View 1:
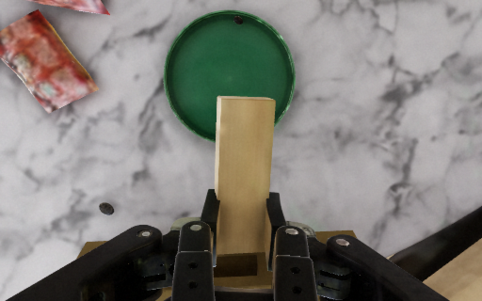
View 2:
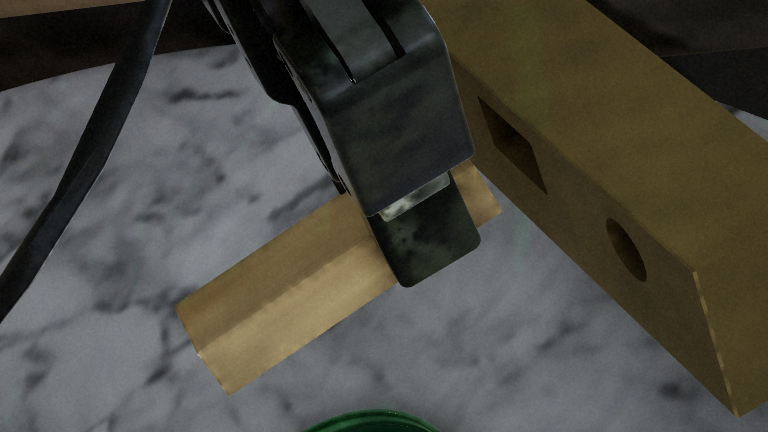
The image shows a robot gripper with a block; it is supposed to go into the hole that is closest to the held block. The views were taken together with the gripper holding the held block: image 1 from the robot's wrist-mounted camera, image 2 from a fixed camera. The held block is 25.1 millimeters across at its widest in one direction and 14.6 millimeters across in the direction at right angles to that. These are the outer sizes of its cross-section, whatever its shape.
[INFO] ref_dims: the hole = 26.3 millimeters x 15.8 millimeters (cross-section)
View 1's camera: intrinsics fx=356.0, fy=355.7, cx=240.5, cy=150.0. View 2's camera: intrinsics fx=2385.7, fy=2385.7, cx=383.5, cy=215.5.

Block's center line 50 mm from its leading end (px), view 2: [292, 288]

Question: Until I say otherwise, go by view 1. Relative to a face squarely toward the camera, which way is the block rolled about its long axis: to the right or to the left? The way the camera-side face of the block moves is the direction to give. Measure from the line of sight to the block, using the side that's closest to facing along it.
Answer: Right
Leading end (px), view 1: [238, 246]

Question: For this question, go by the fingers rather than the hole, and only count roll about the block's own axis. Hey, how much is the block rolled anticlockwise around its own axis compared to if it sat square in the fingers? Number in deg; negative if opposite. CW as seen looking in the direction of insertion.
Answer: +11
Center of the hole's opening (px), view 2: [512, 145]
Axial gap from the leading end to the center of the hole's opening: 10.1 mm

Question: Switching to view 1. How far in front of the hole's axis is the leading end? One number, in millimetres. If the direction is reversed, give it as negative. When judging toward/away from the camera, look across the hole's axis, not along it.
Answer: -2.4

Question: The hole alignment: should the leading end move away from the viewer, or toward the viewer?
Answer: Toward
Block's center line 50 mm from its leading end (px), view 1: [243, 151]
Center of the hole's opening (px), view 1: [232, 265]
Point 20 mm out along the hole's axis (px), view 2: [438, 186]
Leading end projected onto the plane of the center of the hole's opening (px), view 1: [239, 262]
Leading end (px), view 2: [471, 167]
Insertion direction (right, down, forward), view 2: [0.85, -0.49, 0.19]

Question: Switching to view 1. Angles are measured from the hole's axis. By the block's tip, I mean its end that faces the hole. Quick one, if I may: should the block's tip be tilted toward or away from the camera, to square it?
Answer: Away

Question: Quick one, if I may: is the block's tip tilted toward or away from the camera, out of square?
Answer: Toward

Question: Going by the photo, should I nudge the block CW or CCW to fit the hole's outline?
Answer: Nudge it 9° CW.

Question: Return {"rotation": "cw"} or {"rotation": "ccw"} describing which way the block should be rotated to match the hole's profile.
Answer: {"rotation": "cw"}
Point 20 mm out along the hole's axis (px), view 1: [230, 233]
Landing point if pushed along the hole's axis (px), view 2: [508, 146]

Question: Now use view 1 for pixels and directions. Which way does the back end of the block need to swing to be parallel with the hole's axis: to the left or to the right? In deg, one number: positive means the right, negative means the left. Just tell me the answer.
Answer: -5

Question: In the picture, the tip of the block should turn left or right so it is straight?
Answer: right
